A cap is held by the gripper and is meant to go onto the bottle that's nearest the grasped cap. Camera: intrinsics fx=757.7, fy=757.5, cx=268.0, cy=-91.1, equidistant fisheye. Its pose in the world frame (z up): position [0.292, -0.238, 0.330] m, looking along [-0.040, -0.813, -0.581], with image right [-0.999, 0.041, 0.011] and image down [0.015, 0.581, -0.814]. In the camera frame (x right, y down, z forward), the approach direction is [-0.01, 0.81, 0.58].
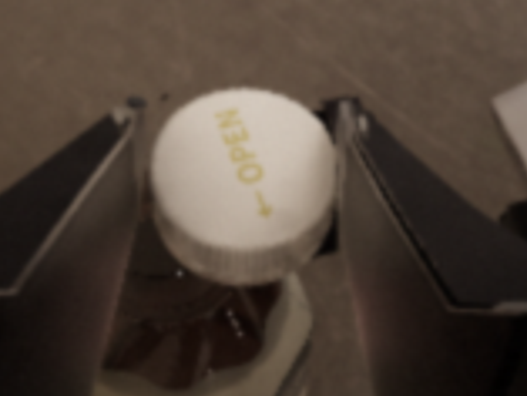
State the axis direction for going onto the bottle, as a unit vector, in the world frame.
[0.00, 0.00, -1.00]
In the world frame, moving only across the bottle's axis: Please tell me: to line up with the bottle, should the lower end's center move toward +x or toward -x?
+x
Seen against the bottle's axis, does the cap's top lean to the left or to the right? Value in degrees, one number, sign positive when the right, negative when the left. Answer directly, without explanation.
0
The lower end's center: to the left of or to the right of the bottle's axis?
right
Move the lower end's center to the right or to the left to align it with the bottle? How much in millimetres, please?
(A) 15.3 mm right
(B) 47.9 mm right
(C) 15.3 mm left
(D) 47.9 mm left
C
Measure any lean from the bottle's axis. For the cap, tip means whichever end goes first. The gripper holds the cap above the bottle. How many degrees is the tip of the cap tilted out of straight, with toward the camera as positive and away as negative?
-6°
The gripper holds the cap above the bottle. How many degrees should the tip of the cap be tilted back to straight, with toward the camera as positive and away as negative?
+6°
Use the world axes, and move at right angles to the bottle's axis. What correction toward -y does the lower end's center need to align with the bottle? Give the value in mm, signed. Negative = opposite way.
4.0
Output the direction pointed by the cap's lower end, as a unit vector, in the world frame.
[0.01, -0.10, -1.00]
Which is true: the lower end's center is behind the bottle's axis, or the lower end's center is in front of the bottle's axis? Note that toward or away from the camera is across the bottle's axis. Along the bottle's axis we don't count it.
in front
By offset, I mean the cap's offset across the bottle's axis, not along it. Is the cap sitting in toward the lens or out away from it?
in
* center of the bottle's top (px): (158, 219)
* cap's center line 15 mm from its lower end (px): (243, 163)
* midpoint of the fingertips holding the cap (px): (244, 130)
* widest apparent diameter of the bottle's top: 132 px
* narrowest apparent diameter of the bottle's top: 110 px
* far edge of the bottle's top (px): (154, 166)
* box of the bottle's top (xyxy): [92, 166, 223, 277]
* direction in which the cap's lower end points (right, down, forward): [-0.03, 0.75, 0.66]
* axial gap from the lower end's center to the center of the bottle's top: 11.1 mm
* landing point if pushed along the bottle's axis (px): (244, 237)
